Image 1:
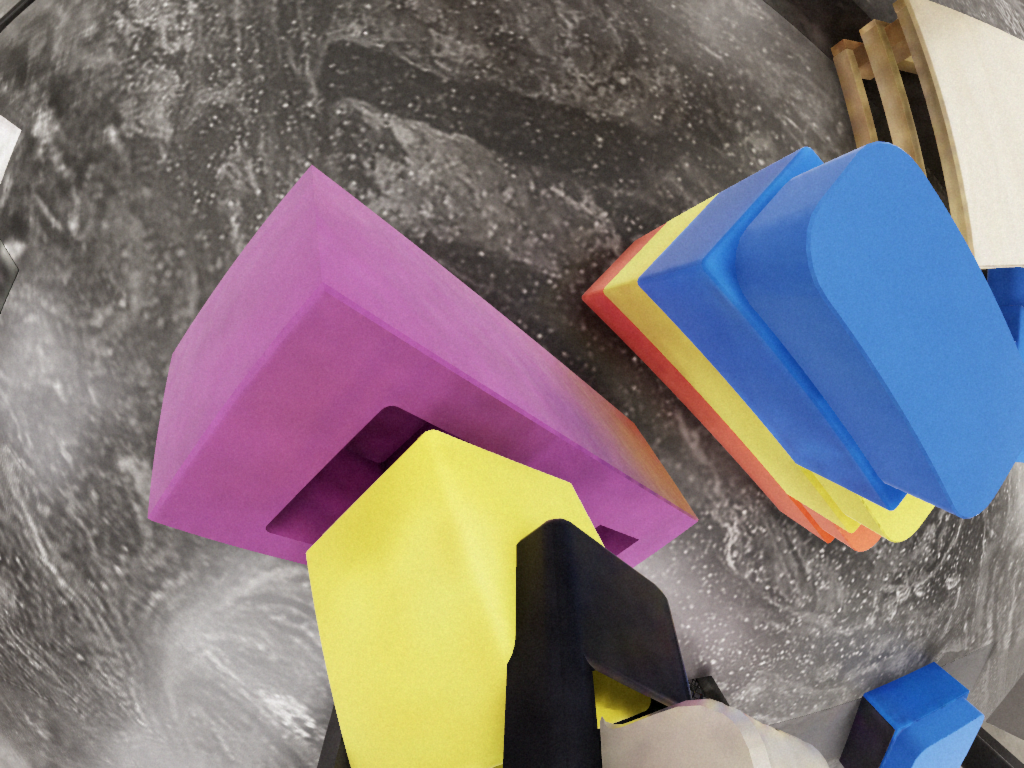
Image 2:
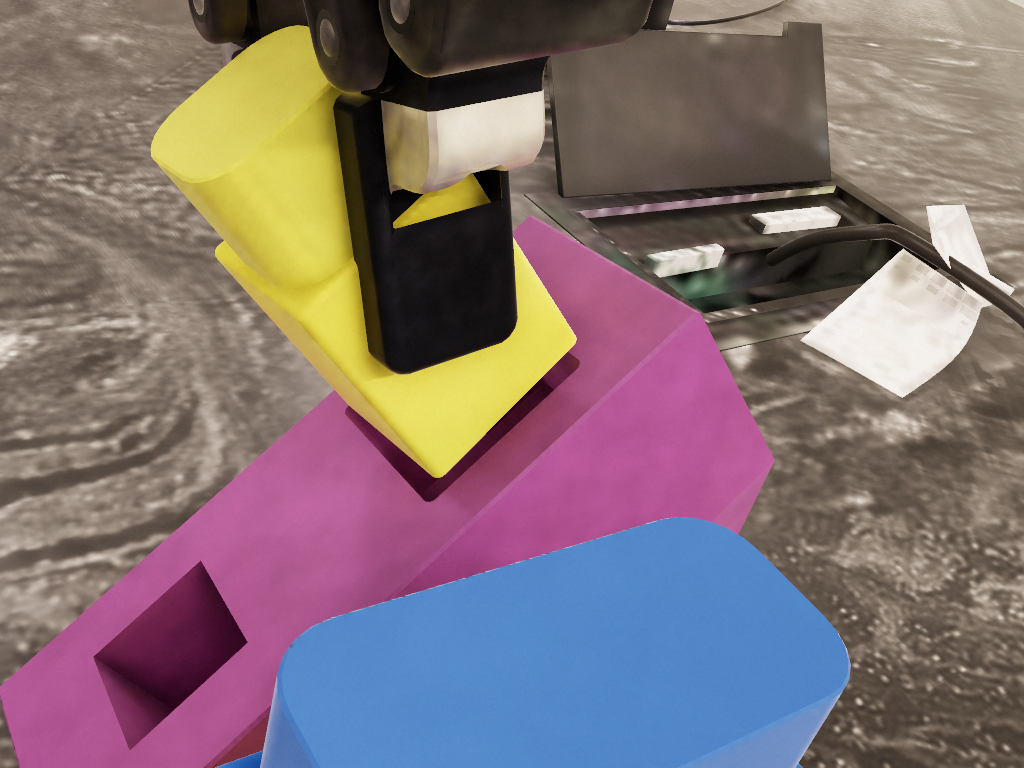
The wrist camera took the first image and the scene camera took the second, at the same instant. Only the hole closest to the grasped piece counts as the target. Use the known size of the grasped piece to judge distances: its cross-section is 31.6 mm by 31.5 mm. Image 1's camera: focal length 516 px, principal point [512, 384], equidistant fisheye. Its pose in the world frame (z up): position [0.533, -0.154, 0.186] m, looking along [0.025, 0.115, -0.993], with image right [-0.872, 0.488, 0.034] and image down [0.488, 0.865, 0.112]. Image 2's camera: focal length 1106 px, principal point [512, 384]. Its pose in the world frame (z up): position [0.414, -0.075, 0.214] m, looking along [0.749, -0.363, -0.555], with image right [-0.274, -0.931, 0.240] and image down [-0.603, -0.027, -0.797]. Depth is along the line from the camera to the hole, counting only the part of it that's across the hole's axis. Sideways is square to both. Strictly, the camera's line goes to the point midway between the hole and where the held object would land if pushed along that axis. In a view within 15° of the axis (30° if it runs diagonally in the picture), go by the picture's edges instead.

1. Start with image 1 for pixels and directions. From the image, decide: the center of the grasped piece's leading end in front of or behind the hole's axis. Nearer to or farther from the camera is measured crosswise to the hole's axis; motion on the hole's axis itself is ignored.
In front
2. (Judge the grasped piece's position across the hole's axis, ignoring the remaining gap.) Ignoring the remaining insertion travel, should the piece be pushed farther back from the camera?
Yes.
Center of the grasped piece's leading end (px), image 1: [441, 520]
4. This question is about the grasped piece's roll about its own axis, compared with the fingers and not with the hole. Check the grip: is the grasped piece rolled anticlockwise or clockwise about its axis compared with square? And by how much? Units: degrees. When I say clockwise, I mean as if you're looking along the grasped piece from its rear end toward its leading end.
0 degrees
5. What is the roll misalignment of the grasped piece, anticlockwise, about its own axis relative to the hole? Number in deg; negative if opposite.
4
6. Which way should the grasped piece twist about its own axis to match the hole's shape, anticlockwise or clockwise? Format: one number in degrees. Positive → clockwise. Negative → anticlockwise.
4
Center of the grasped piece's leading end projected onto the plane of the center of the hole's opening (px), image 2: [482, 404]
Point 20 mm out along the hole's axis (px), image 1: [431, 608]
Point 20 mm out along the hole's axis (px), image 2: [398, 314]
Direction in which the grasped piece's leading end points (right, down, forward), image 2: [0.45, 0.62, 0.65]
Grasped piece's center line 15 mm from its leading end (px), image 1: [471, 607]
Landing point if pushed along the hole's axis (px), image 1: [427, 476]
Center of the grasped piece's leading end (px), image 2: [457, 372]
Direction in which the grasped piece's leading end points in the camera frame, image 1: [-0.35, -0.66, 0.66]
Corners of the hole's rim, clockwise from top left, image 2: [342, 411], [479, 288], [583, 363], [428, 505]
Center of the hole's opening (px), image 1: [400, 503]
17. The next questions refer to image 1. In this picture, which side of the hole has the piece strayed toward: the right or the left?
It has strayed toward the right.
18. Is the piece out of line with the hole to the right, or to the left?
right
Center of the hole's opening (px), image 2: [456, 388]
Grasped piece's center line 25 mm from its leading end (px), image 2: [378, 269]
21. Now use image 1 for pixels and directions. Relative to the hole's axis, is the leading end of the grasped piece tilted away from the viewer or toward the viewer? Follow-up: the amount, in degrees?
0 degrees
